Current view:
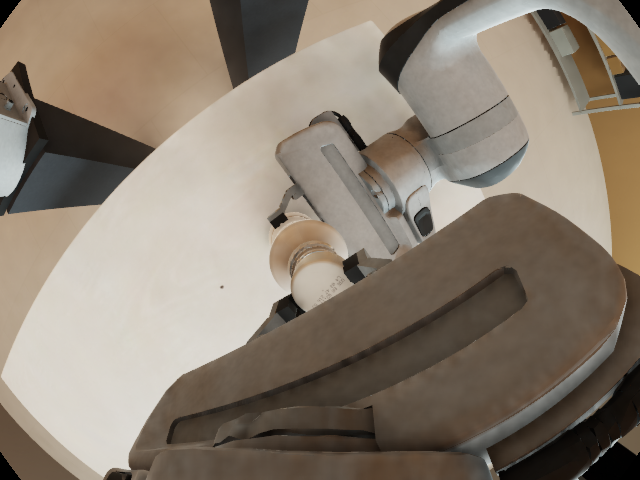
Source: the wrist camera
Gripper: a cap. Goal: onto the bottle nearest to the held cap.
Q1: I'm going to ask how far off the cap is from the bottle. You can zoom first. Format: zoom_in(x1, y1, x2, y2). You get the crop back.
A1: zoom_in(260, 230, 360, 330)
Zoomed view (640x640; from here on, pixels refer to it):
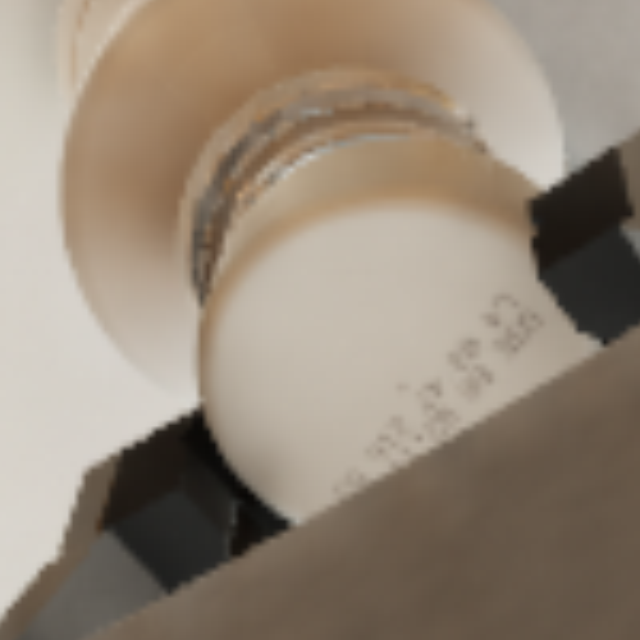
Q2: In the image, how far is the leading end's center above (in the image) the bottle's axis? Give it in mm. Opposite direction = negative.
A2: +0.4
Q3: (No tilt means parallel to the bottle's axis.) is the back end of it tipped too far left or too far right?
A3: left
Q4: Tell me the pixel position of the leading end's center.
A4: (407, 323)
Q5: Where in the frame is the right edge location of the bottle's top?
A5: (527, 269)
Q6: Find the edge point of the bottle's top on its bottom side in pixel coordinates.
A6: (377, 423)
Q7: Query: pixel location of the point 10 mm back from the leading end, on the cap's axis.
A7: (401, 370)
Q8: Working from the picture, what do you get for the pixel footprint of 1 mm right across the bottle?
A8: 9.2
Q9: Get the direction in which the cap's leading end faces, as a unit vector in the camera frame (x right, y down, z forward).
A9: [0.07, -0.29, 0.95]
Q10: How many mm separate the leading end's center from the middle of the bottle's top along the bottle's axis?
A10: 17.2 mm
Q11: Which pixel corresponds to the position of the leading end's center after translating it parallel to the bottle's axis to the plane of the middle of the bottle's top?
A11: (373, 275)
